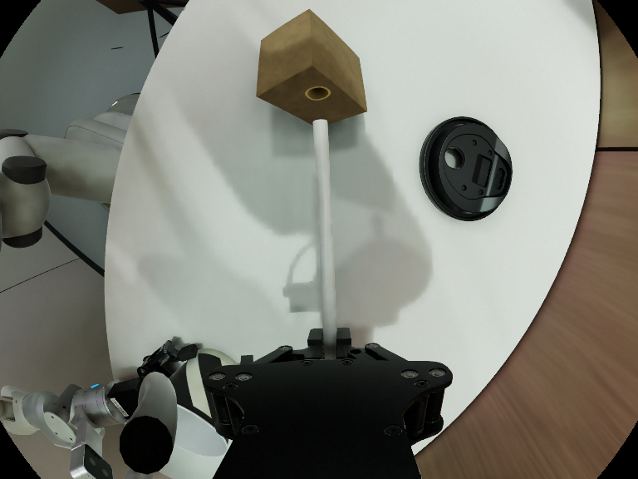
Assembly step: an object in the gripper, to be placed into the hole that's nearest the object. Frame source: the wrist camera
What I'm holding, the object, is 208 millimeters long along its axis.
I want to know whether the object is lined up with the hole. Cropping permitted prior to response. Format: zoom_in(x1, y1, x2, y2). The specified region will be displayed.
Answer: zoom_in(260, 80, 370, 190)
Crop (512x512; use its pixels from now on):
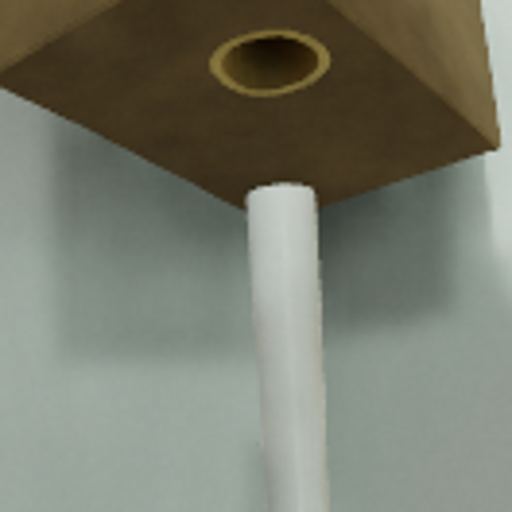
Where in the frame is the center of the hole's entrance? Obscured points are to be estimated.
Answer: (269, 64)
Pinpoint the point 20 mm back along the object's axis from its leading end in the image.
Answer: (289, 359)
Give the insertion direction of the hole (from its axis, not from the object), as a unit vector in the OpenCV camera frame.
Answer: [-0.05, -1.00, 0.04]
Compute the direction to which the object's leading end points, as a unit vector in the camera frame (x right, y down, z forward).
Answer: [-0.05, -0.99, -0.10]
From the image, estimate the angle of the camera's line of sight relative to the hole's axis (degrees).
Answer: 55
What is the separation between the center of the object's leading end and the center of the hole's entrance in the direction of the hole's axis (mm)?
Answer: 16.7
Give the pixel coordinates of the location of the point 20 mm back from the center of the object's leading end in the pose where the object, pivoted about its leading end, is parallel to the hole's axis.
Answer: (289, 352)
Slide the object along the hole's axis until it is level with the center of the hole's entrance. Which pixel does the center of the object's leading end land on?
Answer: (274, 79)
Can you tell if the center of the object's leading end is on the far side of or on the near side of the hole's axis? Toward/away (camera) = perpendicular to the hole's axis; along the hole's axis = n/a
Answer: Far side
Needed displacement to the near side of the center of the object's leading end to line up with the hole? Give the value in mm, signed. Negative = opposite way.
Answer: 3.5
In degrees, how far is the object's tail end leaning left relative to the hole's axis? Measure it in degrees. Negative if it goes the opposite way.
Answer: 0
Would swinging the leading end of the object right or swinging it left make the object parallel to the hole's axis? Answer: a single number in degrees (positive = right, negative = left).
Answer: 0
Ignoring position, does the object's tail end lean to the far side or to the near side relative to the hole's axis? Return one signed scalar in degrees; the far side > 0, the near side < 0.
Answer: 8
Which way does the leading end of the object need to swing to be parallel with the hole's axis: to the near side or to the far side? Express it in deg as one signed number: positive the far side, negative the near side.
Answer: 8
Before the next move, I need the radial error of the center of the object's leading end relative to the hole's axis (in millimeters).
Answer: 3.6
